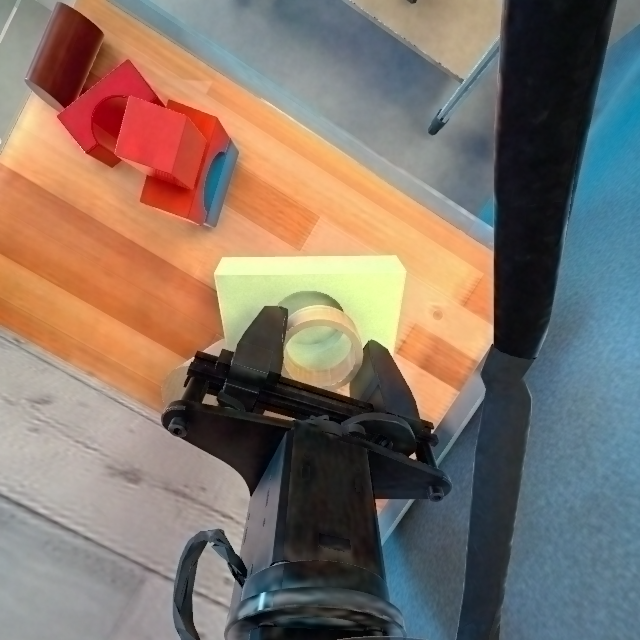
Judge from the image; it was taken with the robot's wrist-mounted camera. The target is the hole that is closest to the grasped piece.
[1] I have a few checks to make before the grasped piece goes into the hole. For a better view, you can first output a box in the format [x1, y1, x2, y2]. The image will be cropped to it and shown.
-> [240, 250, 390, 400]
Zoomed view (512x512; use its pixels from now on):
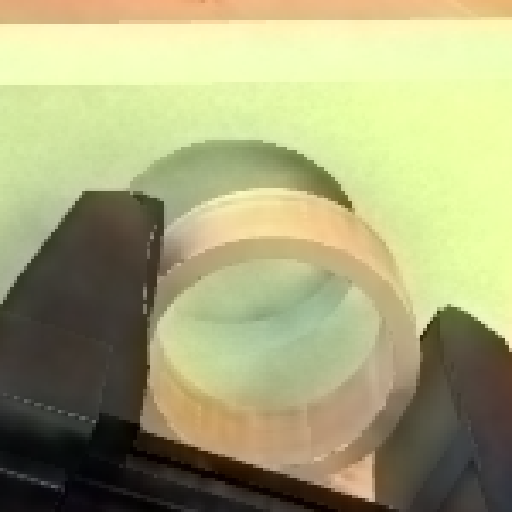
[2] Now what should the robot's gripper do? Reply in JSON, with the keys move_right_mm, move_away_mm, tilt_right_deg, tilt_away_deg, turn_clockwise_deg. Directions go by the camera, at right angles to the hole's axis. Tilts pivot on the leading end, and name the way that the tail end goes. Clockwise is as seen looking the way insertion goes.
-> {"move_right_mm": -4.8, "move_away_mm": 2.0, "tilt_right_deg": 1, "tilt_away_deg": 6, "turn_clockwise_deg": 0}
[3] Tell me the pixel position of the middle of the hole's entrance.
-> [233, 252]
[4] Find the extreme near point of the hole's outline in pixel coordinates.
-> [225, 139]
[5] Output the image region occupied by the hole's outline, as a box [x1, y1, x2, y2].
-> [105, 138, 360, 354]
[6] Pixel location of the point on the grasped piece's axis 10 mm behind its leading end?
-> [270, 349]
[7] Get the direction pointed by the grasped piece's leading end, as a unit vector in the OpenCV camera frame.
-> [-0.03, -0.44, 0.90]
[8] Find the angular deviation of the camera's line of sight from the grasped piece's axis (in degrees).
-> 30°
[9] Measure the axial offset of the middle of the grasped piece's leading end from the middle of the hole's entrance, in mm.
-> 20.4 mm
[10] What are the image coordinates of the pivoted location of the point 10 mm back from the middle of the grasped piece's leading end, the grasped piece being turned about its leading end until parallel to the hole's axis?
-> [272, 355]
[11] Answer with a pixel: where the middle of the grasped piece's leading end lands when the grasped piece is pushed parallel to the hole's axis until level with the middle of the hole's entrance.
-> [262, 240]
